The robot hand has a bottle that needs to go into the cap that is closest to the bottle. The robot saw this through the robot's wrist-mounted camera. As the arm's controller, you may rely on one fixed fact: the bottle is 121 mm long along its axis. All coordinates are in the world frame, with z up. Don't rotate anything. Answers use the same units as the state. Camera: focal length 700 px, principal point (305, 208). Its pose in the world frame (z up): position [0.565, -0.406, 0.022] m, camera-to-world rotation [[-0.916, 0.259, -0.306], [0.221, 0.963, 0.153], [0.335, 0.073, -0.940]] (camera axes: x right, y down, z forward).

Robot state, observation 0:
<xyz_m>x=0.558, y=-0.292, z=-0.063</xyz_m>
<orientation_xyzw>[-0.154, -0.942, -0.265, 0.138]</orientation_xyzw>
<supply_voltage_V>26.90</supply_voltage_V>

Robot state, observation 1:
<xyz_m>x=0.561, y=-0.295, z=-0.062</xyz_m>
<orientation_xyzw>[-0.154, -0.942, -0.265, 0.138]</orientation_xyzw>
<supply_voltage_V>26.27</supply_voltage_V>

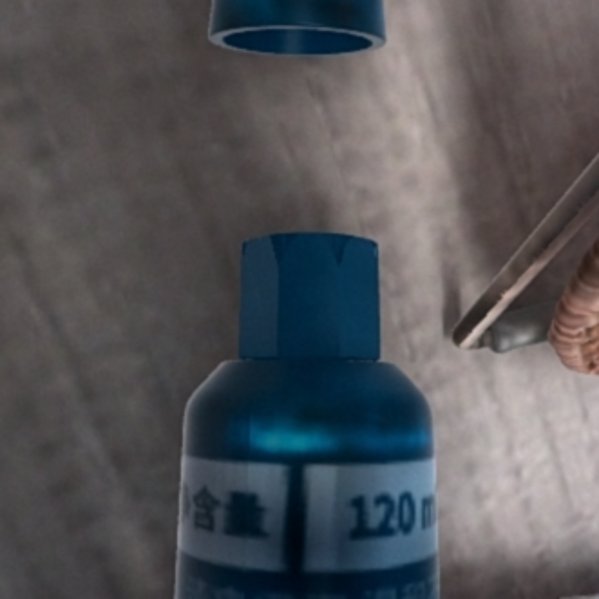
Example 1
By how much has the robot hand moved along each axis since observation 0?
x=0.003, y=-0.003, z=0.001
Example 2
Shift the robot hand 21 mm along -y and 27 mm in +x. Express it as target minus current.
x=0.027, y=-0.021, z=0.000
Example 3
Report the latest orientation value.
[-0.154, -0.942, -0.265, 0.138]
